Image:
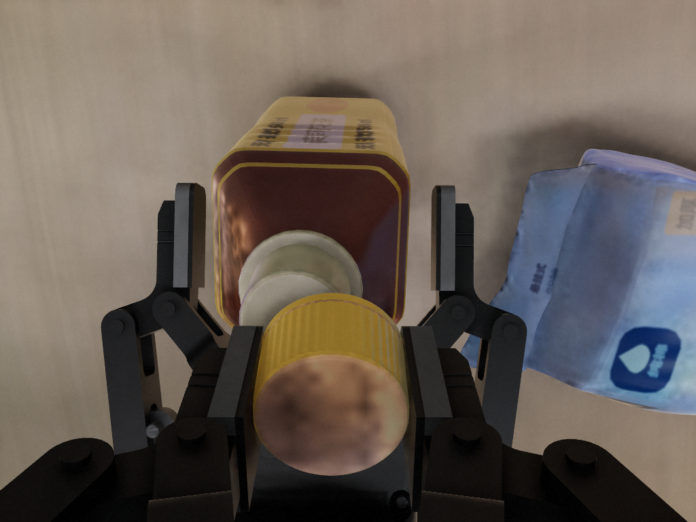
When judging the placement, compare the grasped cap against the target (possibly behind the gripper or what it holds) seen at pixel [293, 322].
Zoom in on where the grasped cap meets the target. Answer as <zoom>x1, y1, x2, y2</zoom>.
<zoom>180, 180, 520, 520</zoom>
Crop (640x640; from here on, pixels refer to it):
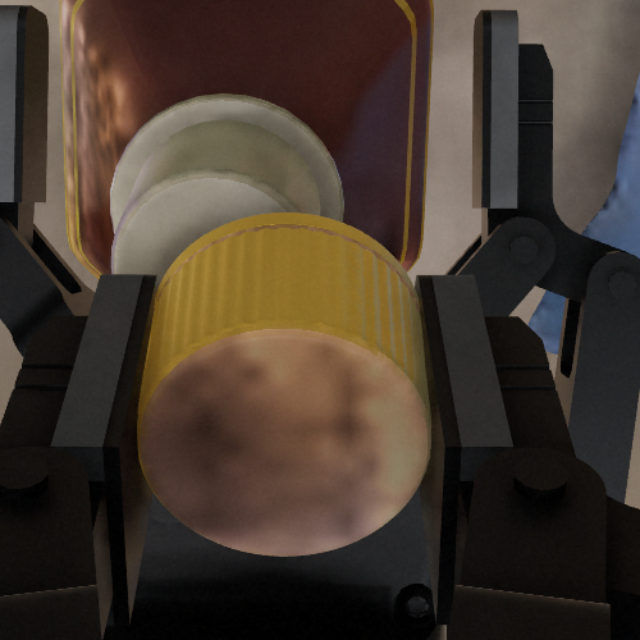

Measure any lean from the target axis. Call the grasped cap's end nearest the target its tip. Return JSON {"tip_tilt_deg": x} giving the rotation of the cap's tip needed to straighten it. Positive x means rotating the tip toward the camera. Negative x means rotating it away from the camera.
{"tip_tilt_deg": -9.7}

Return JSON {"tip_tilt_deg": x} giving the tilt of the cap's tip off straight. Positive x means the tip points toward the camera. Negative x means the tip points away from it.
{"tip_tilt_deg": 9.7}

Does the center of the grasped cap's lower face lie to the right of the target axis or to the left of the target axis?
right

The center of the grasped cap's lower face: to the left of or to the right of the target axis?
right

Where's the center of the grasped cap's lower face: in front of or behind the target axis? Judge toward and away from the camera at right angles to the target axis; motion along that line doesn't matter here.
behind

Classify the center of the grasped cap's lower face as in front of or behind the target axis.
behind

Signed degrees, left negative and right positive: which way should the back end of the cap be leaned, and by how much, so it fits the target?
-2.9°

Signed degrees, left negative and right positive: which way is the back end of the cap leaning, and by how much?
+2.9°
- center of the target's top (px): (213, 268)
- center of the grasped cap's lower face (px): (286, 328)
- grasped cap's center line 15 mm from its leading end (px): (284, 407)
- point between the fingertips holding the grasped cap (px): (287, 369)
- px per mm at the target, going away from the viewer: 7.5
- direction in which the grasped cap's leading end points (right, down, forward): [0.00, -0.47, 0.88]
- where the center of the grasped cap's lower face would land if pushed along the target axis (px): (289, 300)
